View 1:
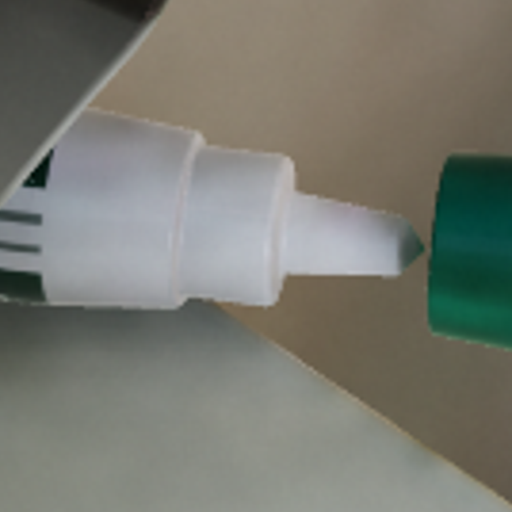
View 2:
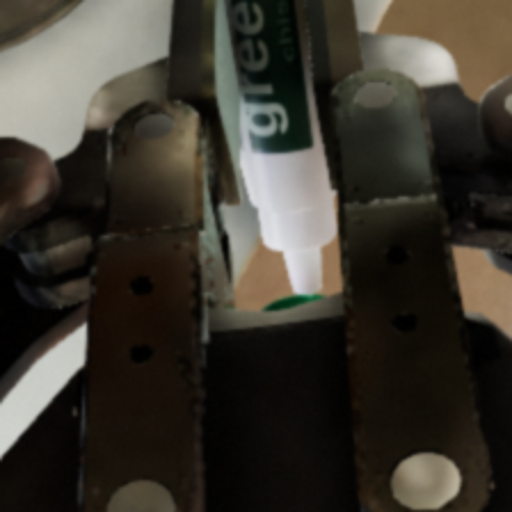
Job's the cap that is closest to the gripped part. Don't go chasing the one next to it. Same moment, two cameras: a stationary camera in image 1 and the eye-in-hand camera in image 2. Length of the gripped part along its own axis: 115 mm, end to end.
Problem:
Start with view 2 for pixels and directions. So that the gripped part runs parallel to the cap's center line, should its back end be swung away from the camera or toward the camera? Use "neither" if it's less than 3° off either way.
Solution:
neither

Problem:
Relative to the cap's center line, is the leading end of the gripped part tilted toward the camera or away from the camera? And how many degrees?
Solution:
Away, 2°

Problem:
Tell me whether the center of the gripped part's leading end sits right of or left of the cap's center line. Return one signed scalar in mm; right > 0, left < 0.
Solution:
2

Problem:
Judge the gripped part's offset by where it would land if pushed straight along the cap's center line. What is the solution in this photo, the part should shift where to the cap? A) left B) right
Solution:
A

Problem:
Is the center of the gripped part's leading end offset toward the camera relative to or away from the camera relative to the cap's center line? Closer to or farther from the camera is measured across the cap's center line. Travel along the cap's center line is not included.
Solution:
Away

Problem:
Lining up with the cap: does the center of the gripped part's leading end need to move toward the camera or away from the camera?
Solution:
Toward

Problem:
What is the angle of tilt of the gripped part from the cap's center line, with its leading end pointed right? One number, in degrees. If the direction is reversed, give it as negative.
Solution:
0
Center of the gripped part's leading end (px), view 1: [426, 249]
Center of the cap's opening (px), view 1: [438, 243]
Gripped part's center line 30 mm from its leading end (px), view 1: [77, 205]
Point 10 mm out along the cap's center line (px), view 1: [318, 230]
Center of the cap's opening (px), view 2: [299, 311]
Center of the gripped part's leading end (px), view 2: [308, 298]
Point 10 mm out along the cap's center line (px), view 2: [292, 260]
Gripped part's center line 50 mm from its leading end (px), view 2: [272, 27]
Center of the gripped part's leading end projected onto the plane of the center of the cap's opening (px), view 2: [309, 304]
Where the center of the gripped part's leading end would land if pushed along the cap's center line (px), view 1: [440, 250]

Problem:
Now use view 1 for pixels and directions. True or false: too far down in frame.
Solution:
True

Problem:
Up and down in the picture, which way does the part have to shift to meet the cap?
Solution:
Up
